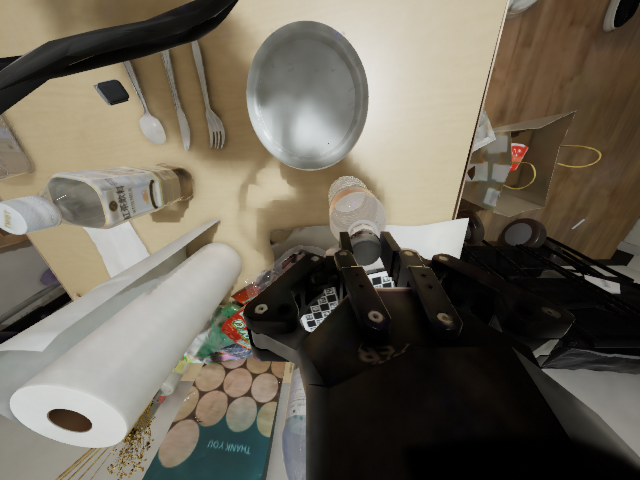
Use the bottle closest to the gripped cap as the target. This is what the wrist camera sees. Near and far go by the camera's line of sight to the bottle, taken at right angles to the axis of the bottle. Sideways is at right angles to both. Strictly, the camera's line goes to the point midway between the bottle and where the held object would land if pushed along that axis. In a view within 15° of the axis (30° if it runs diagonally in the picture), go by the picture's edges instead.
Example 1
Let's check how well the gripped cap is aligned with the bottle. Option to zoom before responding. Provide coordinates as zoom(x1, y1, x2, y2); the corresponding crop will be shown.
zoom(330, 200, 430, 300)
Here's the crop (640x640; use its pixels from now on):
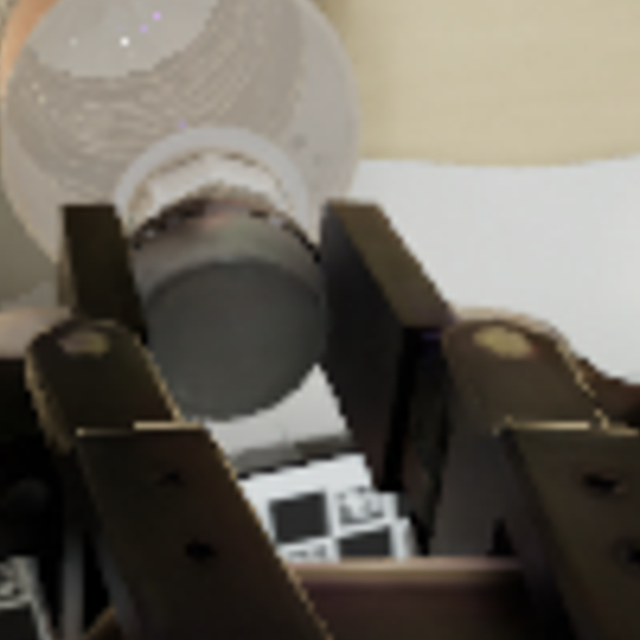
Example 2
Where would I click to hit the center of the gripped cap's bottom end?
[212, 295]
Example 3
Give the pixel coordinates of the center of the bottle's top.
[217, 248]
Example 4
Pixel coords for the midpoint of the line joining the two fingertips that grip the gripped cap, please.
[209, 268]
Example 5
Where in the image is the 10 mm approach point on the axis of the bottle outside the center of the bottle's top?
[229, 277]
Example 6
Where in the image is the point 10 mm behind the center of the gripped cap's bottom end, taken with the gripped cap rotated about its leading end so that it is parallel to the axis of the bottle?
[225, 330]
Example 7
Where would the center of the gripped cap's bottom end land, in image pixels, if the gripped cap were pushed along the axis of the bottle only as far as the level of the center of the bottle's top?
[191, 238]
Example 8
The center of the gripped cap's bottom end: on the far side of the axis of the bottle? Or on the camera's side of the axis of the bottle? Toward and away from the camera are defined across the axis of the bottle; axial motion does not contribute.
Camera's side
